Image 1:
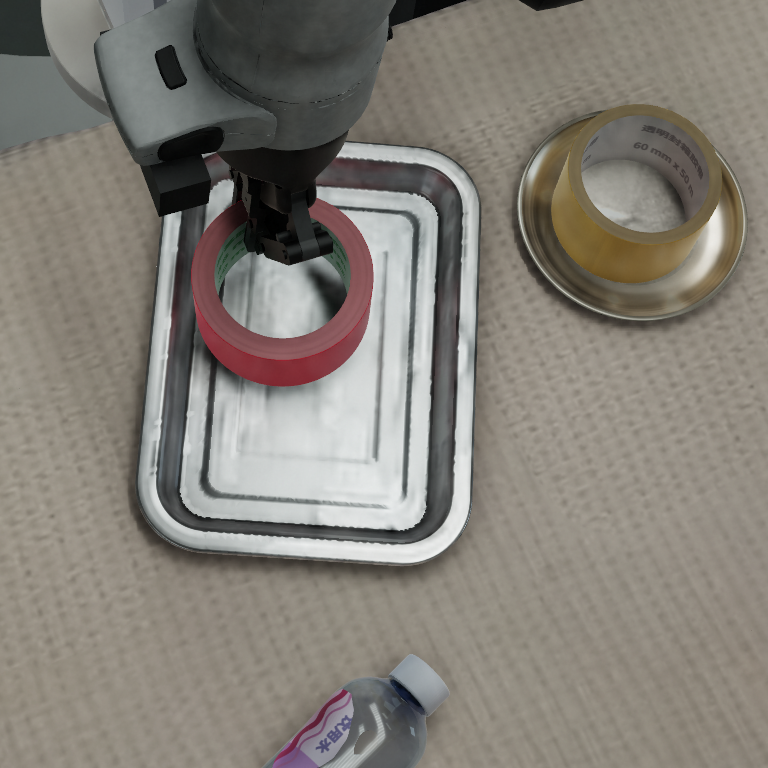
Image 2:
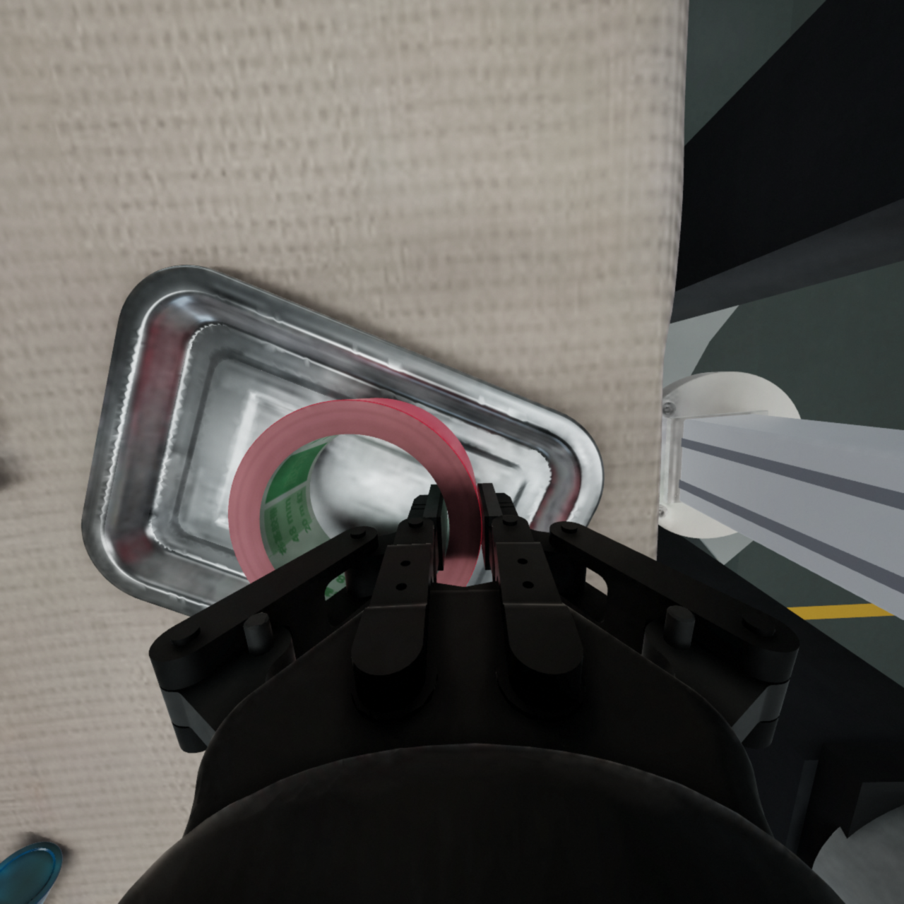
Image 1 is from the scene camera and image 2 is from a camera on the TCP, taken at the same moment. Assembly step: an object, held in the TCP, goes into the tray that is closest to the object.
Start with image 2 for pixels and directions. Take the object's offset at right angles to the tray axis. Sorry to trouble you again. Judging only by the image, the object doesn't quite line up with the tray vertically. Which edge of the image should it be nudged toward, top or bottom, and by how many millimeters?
Bottom, 11 mm

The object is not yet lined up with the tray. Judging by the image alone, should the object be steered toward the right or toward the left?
Toward the left

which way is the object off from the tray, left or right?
right

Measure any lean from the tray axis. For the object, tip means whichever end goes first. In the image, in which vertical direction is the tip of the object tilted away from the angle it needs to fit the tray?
Down

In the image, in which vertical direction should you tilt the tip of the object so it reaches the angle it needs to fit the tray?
Up

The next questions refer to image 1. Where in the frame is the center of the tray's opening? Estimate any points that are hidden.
[314, 339]

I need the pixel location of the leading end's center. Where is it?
[283, 304]

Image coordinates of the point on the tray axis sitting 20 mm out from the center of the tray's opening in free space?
[316, 326]

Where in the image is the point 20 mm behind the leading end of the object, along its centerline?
[282, 291]

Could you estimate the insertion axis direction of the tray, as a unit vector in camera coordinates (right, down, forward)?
[-0.08, 0.34, 0.94]

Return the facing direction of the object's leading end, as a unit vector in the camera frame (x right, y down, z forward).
[-0.05, 0.32, 0.95]

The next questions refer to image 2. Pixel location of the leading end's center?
[380, 494]

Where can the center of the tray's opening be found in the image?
[336, 512]

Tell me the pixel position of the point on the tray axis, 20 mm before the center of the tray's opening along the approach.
[322, 528]

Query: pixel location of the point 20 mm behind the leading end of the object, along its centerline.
[370, 507]

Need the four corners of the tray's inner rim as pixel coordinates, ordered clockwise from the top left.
[152, 272], [600, 454], [478, 698], [94, 566]

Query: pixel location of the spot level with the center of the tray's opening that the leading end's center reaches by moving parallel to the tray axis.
[381, 493]

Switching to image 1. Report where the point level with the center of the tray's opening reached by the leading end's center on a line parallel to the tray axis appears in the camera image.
[282, 305]

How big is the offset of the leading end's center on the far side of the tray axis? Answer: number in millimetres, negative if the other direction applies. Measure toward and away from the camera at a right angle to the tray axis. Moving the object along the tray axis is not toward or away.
19

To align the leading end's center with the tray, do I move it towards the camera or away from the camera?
towards
